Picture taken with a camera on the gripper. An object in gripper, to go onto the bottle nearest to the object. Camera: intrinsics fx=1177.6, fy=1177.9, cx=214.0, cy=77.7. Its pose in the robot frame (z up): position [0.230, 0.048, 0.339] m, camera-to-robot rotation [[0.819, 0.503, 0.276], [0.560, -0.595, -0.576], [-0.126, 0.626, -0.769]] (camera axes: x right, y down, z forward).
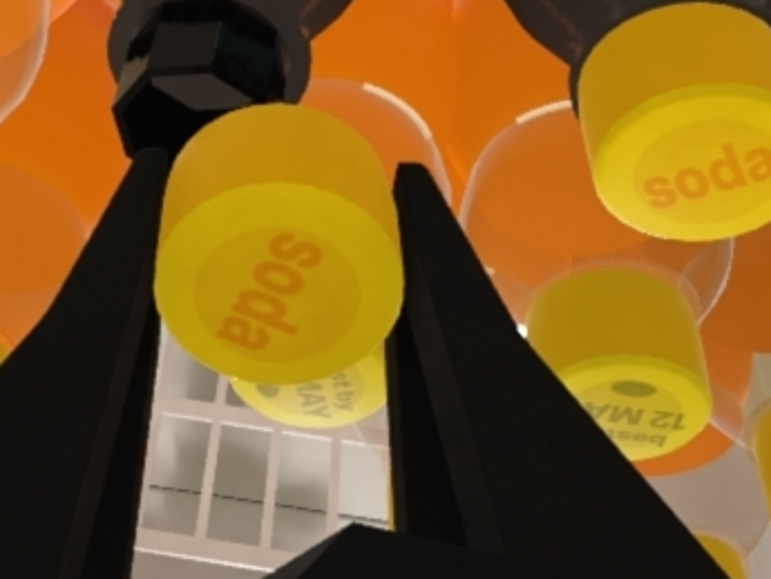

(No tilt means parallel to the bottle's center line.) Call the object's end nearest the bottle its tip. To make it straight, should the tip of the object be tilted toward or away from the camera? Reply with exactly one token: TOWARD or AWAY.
TOWARD
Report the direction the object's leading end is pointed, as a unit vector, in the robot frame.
[0.06, -0.22, -0.97]
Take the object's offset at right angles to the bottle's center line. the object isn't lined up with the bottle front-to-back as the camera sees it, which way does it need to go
back, away from the camera
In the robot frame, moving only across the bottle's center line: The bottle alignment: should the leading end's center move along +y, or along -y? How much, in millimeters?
-y, 9.4 mm
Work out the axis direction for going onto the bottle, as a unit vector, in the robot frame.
[0.00, 0.00, -1.00]
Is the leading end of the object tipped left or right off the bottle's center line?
left
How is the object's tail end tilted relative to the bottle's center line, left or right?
right
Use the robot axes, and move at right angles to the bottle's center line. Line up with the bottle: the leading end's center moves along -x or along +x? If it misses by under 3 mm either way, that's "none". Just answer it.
-x
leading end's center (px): (277, 202)
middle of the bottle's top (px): (194, 129)
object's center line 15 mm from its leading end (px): (278, 274)
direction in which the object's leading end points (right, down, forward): [0.04, -0.45, 0.89]
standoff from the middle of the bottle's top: 15.2 mm
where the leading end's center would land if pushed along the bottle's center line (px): (287, 121)
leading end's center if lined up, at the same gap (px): (177, 208)
